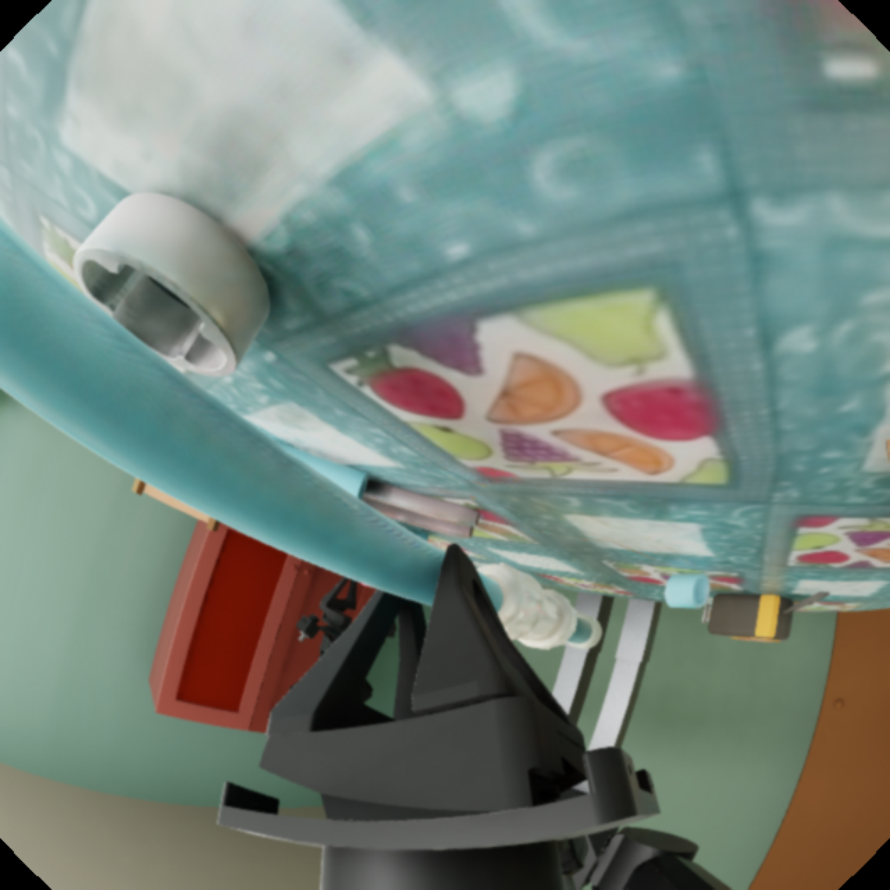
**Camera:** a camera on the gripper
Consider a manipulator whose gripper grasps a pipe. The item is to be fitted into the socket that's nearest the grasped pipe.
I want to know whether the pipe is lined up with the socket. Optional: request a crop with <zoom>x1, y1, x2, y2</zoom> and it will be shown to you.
<zoom>370, 490, 590, 710</zoom>
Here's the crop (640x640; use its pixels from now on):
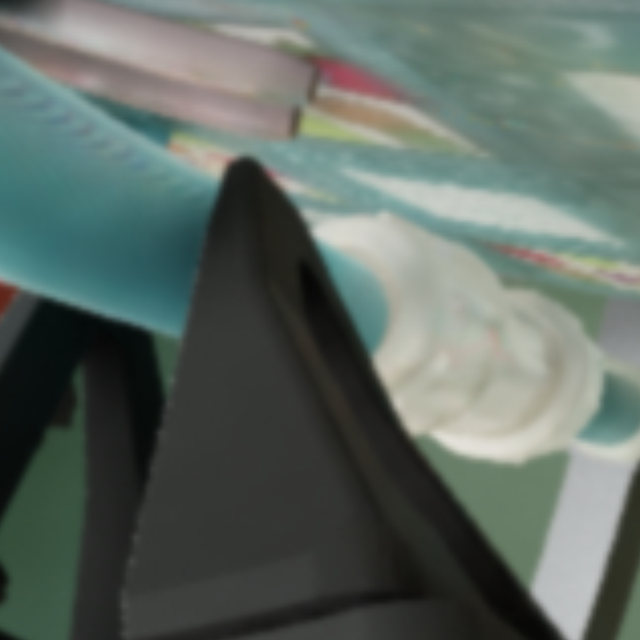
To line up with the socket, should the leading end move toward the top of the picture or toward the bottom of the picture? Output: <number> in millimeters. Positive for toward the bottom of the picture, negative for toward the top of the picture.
-2.3
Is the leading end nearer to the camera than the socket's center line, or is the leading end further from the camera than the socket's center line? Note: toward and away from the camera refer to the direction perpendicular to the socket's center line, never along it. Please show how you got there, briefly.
Leading end at (331, 317), socket at (340, 307)
Gap along the axis ≈ 8.3 mm
Pushed straight in, it lands at (354, 327)
Its miss has a component of 21.0 px nearer to the camera
Scale that way ≈ 5.01 px/mm
Offset = 21.0 / 5.01 = 4.2 mm
So: nearer
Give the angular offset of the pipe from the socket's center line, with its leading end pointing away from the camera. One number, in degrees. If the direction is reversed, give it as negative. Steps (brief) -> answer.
If it were straight, the pipe would be seen about 31° from end-on
It's seen about 24° from end-on
Its tail end leans 31 - 24 = 7° nearer to the camera, so its leading end points further from the camera
So: 7
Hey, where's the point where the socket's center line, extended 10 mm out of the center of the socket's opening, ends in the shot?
(312, 294)
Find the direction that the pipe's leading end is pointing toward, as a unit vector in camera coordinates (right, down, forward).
[0.45, 0.48, 0.75]
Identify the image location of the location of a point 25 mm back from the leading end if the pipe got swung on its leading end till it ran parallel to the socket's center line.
(250, 282)
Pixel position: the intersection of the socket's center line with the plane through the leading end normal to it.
(317, 296)
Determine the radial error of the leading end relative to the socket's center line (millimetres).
4.8
